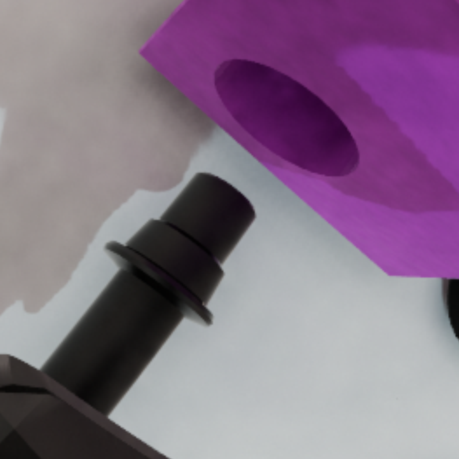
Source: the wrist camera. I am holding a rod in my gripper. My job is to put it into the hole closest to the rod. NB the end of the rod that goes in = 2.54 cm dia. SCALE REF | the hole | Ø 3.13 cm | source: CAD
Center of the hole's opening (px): [283, 121]
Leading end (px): [226, 194]
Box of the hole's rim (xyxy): [214, 59, 358, 176]
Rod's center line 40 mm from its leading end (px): [102, 356]
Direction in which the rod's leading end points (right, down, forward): [0.57, -0.70, 0.42]
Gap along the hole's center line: 12.5 mm
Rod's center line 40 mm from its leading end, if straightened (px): [101, 355]
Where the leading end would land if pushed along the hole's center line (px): [261, 147]
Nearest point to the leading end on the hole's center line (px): [244, 173]

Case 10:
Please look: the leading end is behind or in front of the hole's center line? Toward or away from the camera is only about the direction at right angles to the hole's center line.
Behind

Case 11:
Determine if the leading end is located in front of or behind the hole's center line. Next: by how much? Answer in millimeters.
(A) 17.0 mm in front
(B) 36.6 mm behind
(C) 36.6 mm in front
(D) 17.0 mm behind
D
